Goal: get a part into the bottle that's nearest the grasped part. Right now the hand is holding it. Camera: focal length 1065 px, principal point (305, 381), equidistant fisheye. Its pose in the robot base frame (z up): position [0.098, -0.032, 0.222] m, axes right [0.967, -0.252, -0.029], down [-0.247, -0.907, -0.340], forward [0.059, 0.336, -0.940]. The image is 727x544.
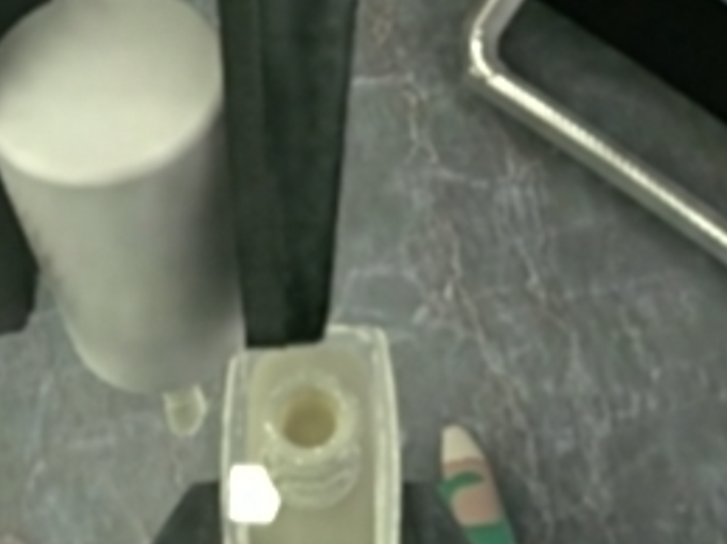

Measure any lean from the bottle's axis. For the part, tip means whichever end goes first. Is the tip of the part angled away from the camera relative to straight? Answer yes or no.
no
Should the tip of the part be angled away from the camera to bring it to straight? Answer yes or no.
yes
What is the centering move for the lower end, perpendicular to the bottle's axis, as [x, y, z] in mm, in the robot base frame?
[12.7, -1.9, 0.0]
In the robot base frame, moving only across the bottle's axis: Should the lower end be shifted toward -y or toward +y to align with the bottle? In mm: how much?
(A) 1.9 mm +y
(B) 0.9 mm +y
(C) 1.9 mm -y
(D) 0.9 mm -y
C
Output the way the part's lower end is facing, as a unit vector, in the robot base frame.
[-0.05, -0.05, -1.00]
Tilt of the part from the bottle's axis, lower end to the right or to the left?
left
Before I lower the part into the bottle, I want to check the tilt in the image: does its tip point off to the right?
No
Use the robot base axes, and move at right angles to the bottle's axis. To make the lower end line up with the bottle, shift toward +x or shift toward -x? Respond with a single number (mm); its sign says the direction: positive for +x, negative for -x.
12.7
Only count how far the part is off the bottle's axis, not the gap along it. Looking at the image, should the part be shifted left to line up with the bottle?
No
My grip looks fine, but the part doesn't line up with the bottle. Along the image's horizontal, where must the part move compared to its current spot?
To the right of it.
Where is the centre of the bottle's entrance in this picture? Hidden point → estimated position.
(309, 417)
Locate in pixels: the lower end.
(189, 425)
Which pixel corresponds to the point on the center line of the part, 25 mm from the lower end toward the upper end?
(162, 321)
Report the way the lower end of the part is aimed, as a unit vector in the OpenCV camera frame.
[-0.01, 0.39, 0.92]
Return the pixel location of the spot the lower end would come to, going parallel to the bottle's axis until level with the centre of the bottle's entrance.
(191, 429)
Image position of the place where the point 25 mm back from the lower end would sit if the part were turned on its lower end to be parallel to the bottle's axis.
(151, 336)
